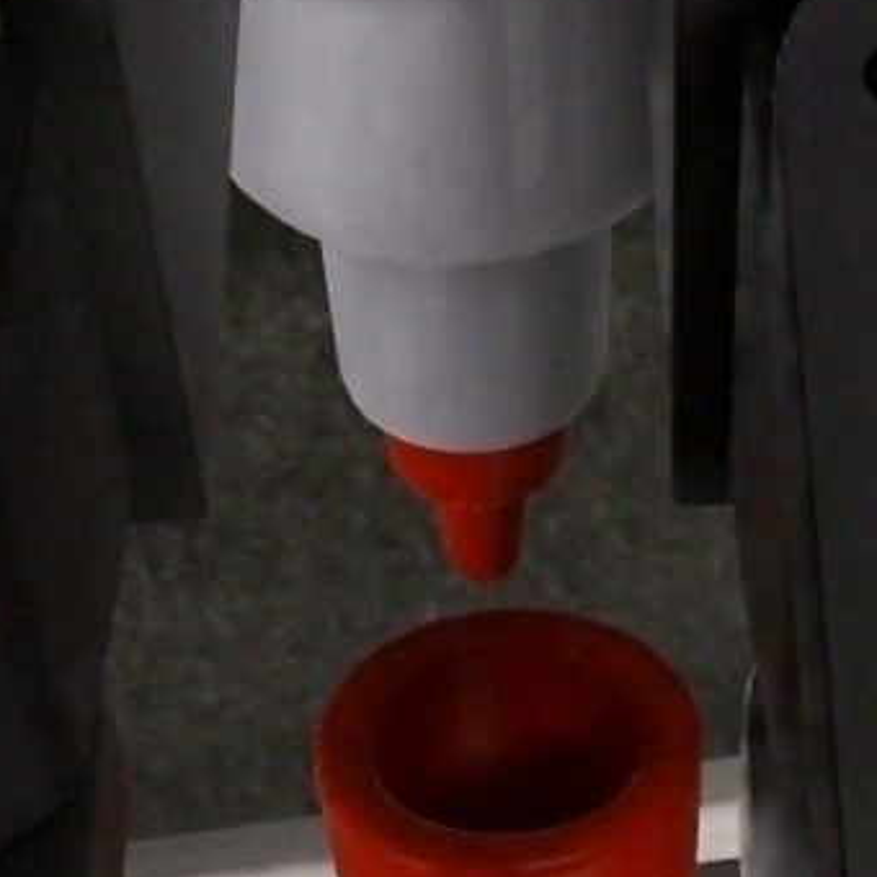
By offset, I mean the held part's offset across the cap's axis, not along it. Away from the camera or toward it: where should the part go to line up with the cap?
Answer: Toward it

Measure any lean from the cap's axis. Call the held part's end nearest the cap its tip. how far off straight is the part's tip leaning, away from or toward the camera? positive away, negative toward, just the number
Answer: +7°

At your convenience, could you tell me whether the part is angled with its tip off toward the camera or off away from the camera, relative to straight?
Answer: Away

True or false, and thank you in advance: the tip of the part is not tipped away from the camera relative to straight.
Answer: False
